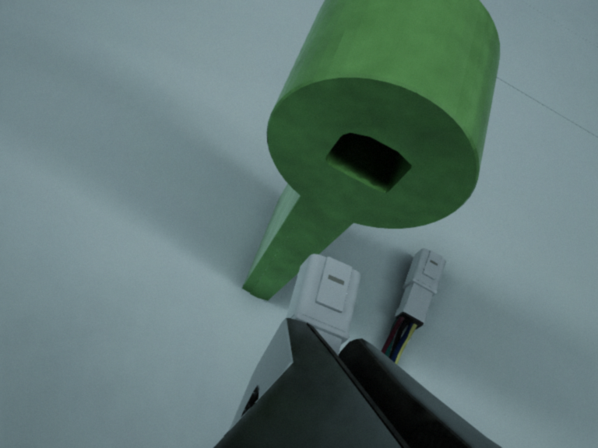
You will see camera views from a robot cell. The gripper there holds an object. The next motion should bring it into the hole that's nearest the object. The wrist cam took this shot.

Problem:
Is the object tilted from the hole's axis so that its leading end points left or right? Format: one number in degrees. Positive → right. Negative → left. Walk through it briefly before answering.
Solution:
Leading end at (331, 269)
10 mm back along its center line: (318, 313)
If it were straight, that would be at (317, 313)
The difference has a component of 1.0 px right
At about 5.45 px/mm, that's 1.0 / 5.45 = 0.2 mm
Its rear end leans asin(0.2 / 10) = 1° that way, so its leading end points left
Final answer: -1

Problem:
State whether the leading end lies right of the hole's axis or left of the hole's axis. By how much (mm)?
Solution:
Left, 0.4 mm

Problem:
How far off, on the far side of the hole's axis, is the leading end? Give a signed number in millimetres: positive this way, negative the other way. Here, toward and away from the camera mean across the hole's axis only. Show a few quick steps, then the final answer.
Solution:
Leading end at (331, 269), hole at (368, 161)
Gap along the axis ≈ 27.4 mm
Pushed straight in, it lands at (364, 167)
Its miss has a component of 6.3 px farther from the camera
Scale that way ≈ 3.1 px/mm
Offset = 6.3 / 3.1 = 2.0 mm
Final answer: 2.0

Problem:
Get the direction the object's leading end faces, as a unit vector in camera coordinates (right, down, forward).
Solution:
[0.27, -0.77, 0.57]
